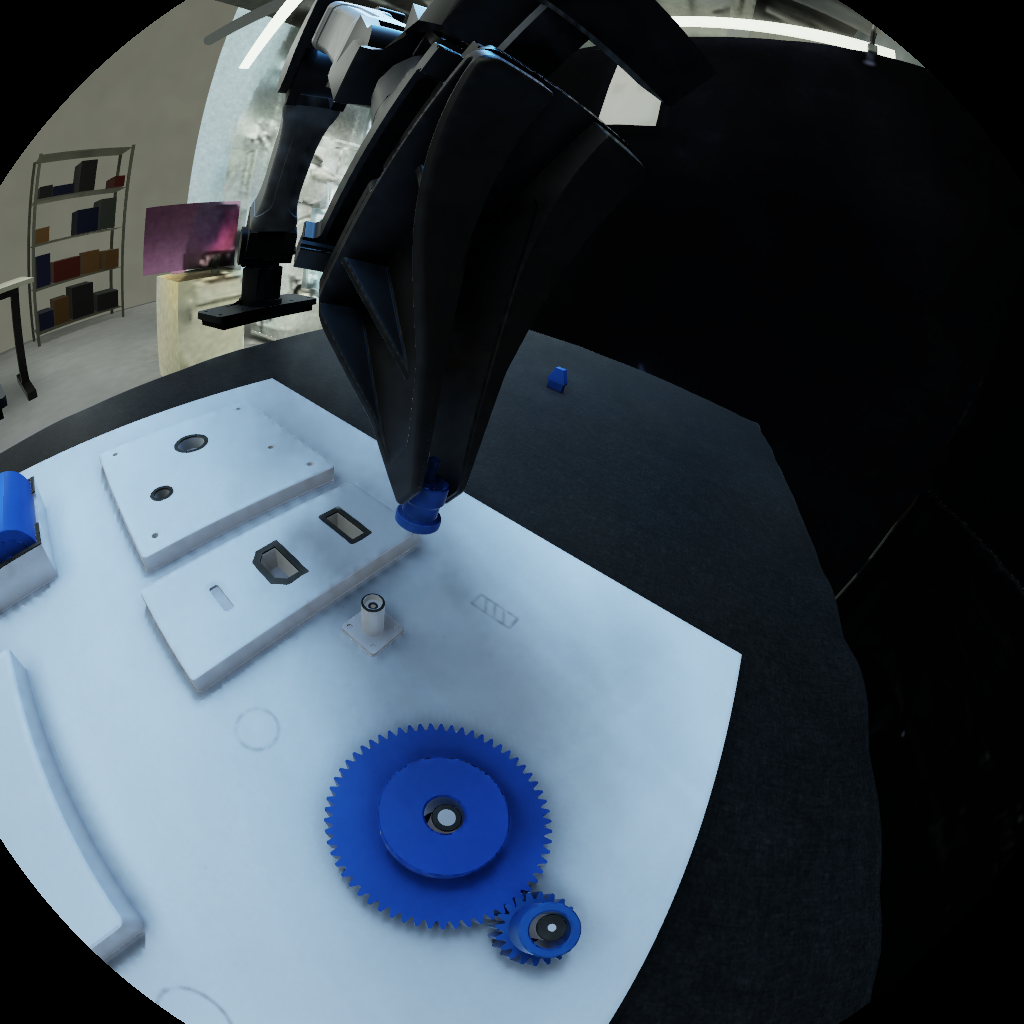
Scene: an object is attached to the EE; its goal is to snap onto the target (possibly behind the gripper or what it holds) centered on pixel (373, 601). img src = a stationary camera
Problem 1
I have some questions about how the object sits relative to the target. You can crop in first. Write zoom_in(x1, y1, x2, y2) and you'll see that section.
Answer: zoom_in(280, 460, 540, 720)
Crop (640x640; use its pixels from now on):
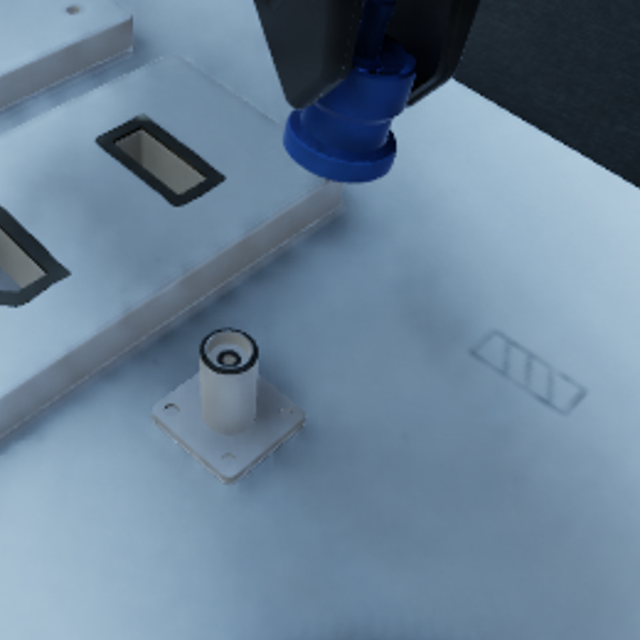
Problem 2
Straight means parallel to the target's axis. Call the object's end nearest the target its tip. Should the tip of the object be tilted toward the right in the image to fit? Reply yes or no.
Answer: yes
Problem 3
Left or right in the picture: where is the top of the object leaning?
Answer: Right
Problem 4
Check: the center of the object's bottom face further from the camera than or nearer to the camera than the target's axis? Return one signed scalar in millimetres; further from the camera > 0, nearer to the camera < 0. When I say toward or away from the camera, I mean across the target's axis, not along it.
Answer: 9.1
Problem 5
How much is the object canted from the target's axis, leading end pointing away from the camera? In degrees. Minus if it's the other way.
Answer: -7
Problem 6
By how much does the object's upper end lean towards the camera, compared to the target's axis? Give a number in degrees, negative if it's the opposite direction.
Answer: -7
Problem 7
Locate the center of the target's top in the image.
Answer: [229, 349]
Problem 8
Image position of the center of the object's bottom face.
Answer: [337, 152]
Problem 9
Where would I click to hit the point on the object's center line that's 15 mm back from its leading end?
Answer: [365, 50]
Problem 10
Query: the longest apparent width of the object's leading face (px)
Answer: 113
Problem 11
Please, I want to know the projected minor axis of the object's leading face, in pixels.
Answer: 58
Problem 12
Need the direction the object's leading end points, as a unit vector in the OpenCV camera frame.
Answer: [-0.34, 0.84, 0.43]
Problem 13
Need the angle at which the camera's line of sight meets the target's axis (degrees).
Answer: 40
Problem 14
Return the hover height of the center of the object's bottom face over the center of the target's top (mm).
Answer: 29.9
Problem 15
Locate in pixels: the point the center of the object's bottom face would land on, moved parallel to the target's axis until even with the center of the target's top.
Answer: [317, 309]
